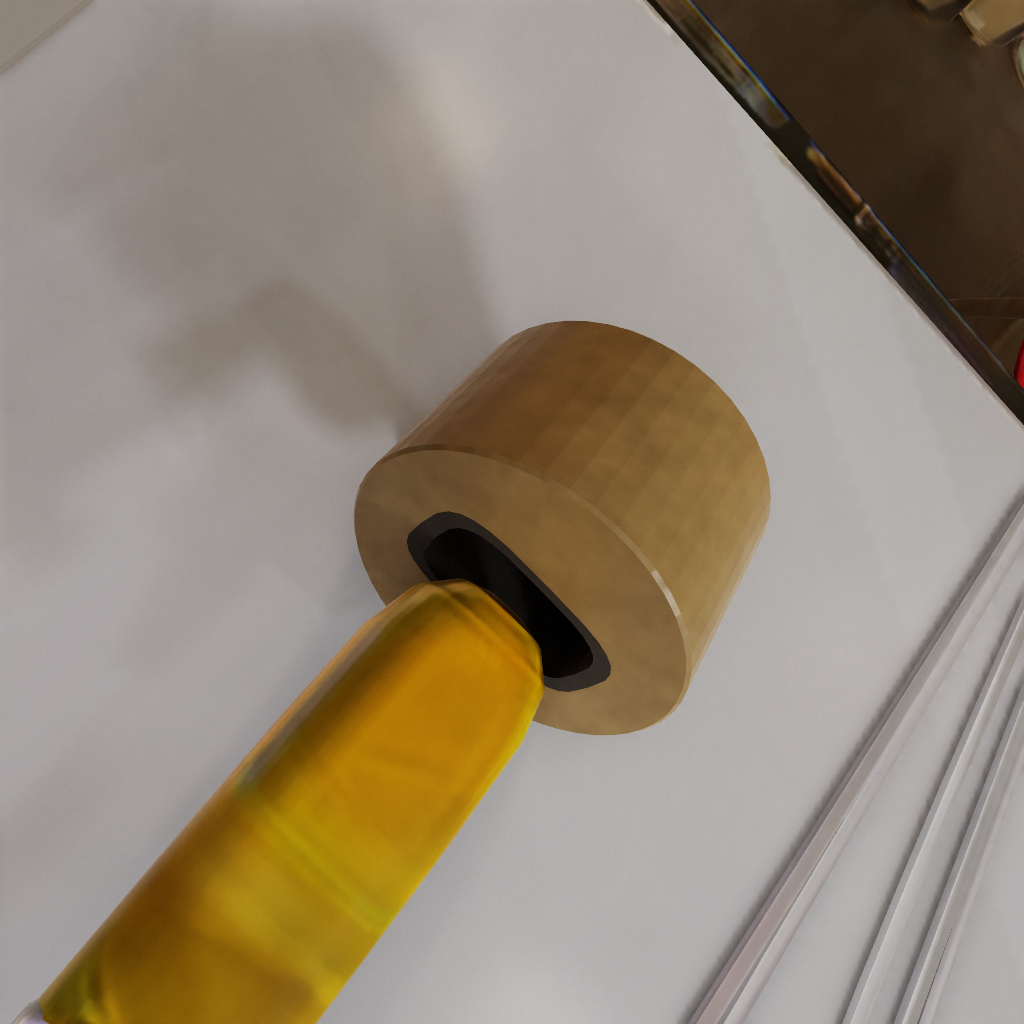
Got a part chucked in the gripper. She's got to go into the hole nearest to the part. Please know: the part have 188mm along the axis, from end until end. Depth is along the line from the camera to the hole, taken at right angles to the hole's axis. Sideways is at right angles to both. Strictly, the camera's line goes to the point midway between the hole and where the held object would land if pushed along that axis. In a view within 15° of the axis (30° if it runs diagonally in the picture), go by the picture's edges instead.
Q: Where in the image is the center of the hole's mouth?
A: [507, 606]

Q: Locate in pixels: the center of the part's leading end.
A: [503, 609]

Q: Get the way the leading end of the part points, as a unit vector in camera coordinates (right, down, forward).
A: [0.57, -0.68, 0.46]

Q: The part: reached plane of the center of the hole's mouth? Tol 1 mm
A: yes

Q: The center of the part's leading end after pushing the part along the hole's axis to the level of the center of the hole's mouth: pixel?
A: [504, 606]

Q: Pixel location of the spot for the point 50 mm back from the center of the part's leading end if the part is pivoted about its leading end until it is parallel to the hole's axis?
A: [289, 899]

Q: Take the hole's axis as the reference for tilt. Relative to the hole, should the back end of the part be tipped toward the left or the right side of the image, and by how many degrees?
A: Toward the right side, 1.6 degrees

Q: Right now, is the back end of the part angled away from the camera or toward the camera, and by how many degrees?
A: Away from the camera, 11.3 degrees
